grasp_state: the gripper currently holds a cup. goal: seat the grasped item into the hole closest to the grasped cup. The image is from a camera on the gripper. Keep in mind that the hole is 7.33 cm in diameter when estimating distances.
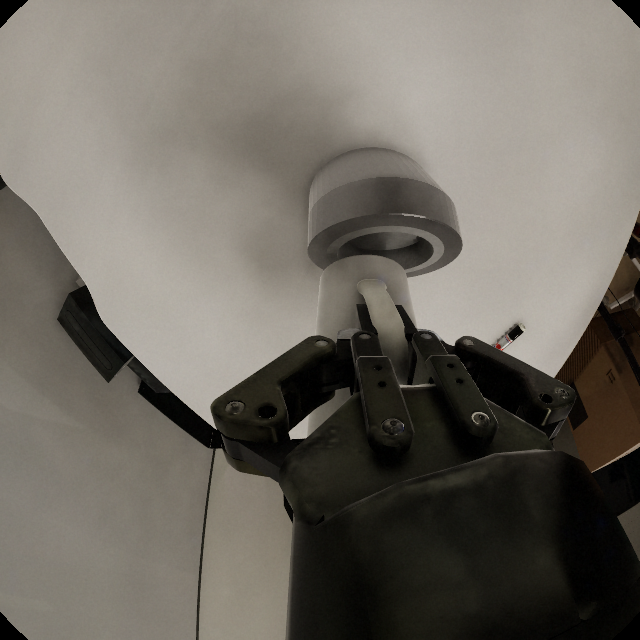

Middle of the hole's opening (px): (385, 254)
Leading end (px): (363, 279)
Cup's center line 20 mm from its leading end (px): (364, 301)
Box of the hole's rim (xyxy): [337, 232, 433, 272]
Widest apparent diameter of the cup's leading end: 86 px
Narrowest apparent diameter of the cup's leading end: 46 px
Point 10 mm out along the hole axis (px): (386, 267)
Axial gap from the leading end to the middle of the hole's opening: 12.1 mm
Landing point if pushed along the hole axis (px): (362, 266)
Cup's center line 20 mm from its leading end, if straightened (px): (364, 303)
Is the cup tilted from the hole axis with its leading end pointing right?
No
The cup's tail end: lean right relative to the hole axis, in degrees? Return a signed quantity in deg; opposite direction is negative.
2
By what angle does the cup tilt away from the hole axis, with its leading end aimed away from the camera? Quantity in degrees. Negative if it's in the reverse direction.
12
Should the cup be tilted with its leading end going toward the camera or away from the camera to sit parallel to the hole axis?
Toward
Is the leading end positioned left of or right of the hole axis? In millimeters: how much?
Left, 18.4 mm
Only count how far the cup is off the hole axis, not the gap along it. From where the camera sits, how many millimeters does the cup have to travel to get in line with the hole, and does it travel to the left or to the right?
18.4 mm, to the right
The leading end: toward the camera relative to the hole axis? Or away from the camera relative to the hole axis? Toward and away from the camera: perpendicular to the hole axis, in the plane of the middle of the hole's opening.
Away
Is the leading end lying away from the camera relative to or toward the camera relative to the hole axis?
Away
